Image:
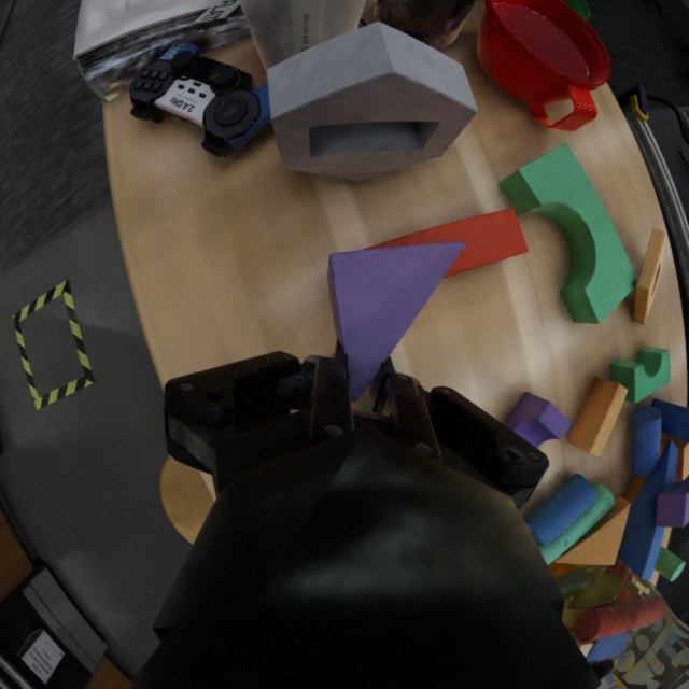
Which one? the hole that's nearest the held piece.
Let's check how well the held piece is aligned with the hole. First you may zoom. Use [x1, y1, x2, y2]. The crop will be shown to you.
[180, 60, 570, 450]
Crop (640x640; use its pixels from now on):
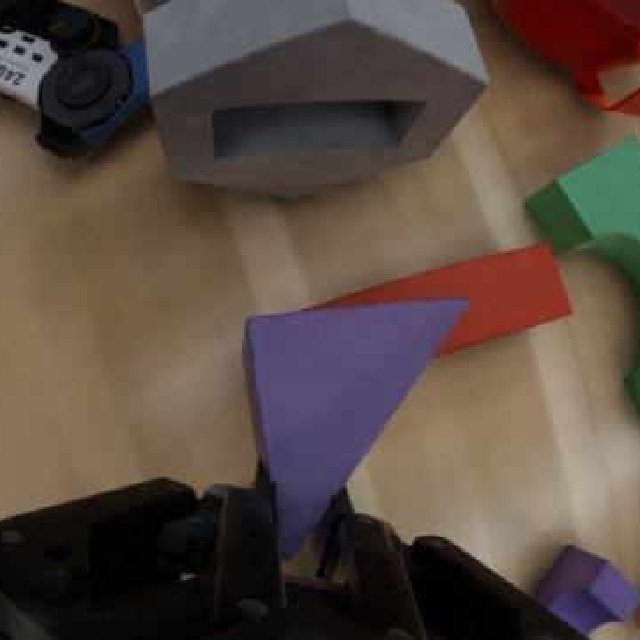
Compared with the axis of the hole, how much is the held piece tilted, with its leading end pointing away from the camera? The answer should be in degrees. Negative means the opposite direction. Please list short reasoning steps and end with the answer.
If it were straight, the held piece would be seen about 82° from end-on
It's seen about 73° from end-on
Its tail end leans 82 - 73 = 9° closer to the camera, so its leading end points farther from the camera
Final answer: 9
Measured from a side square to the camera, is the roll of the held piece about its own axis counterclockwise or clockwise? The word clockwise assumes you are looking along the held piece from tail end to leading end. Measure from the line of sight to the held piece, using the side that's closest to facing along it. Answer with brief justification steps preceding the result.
Across its leading end, its midline runs from (242, 335) to (448, 313)
Square to the camera, that would run from (245, 343) to (455, 304)
So it's rolled about 16° clockwise
Final answer: Clockwise
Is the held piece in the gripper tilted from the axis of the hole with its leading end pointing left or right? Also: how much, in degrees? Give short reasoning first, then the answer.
Leading end at (350, 322)
50 mm back along its center line: (377, 465)
If it were straight, that would be at (370, 465)
The difference has a component of 6.8 px right
At about 2.93 px/mm, that's 6.8 / 2.93 = 2.3 mm
Its tail end leans asin(2.3 / 50) = 3° that way, so its leading end points left
Final answer: Left, 3 degrees
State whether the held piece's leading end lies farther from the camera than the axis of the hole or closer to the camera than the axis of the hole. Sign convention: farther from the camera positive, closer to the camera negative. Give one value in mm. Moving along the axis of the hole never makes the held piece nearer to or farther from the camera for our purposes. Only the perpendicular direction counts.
0.0
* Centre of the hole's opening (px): (316, 127)
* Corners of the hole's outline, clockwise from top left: (212, 109), (428, 100), (398, 146), (214, 159)
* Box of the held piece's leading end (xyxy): [240, 295, 469, 351]
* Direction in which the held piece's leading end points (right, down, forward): [-0.16, -0.99, 0.06]
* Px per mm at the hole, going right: 2.7
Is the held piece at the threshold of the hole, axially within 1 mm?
No
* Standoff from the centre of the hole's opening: 76.1 mm
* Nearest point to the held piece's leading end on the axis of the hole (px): (350, 322)
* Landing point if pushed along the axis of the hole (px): (315, 127)
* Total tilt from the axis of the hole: 9 degrees
